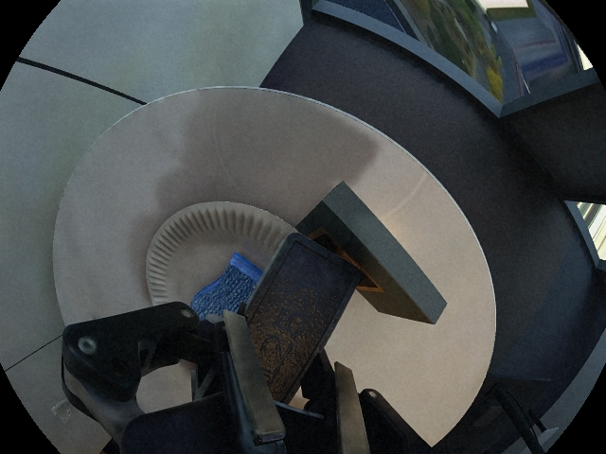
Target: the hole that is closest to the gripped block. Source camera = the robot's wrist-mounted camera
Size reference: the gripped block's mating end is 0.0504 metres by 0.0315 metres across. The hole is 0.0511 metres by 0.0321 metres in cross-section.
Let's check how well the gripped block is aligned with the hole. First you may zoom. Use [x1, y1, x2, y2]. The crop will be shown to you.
[180, 80, 470, 370]
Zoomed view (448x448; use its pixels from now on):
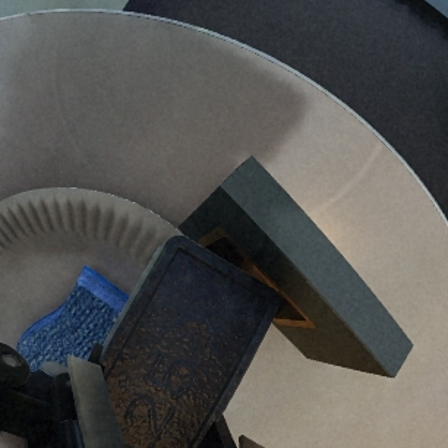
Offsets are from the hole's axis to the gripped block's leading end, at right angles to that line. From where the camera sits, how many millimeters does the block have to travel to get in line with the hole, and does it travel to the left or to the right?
15.2 mm, to the right
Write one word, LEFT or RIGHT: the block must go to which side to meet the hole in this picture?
RIGHT
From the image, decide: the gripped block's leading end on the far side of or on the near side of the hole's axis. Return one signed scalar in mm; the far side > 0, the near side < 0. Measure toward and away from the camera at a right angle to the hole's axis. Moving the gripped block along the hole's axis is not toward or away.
-12.9
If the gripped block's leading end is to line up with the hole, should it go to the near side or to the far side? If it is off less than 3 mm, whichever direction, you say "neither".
Far side
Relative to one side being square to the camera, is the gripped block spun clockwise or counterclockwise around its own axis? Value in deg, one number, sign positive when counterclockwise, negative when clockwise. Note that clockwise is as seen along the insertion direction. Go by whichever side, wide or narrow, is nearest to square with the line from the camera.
-14
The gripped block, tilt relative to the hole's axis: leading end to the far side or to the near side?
Near side
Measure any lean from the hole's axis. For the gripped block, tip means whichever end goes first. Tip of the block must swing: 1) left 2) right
2
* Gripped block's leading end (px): [220, 265]
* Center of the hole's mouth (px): [253, 282]
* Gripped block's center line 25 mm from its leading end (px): [191, 319]
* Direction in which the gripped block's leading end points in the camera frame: [0.48, -0.84, 0.25]
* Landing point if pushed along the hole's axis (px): [233, 251]
